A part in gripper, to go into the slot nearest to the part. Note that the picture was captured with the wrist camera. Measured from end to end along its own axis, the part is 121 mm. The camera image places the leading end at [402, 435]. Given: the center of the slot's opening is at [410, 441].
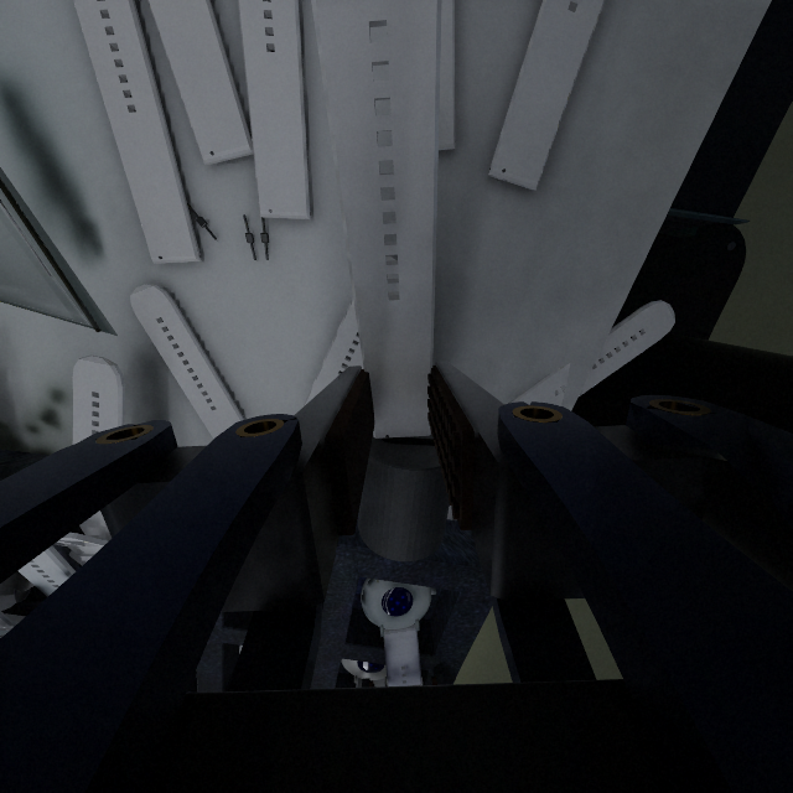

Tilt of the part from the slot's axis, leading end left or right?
Right
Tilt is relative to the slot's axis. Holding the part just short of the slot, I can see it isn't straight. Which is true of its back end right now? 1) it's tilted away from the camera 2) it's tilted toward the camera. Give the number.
2
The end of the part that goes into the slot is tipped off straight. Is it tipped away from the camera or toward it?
away
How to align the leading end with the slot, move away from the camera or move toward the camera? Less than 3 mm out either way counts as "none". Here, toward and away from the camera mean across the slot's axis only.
none
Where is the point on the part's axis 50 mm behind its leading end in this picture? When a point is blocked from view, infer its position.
[394, 311]
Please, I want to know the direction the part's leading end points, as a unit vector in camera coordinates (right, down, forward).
[0.05, 0.76, 0.65]
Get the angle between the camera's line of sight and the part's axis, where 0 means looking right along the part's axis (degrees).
42°
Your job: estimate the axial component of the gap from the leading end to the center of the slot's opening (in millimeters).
2.8 mm
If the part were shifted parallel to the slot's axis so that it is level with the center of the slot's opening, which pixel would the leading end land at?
[401, 441]
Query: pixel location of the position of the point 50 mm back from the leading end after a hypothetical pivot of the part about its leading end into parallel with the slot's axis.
[416, 298]
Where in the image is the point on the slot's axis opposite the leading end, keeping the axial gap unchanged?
[411, 434]
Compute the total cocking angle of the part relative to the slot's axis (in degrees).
21°
